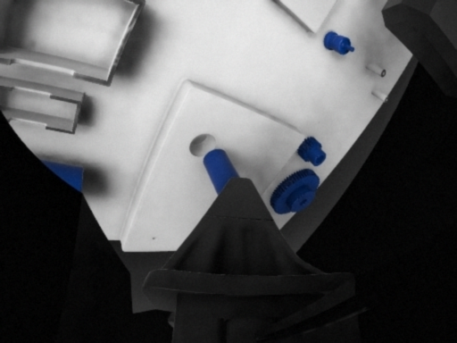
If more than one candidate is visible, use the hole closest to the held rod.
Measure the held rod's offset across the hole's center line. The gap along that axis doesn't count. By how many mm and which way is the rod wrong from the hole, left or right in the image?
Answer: 2.4 mm right
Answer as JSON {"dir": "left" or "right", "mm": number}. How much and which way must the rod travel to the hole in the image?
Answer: {"dir": "left", "mm": 2.4}
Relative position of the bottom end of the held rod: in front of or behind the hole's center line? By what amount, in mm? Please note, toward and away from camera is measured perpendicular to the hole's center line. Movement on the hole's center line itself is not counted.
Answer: 12.1 mm behind
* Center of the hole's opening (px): (203, 145)
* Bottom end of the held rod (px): (214, 158)
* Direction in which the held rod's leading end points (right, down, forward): [-0.37, -0.68, 0.64]
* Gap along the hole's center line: 2.3 mm
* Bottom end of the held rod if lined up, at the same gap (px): (204, 148)
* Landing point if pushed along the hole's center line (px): (213, 156)
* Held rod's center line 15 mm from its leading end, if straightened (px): (224, 173)
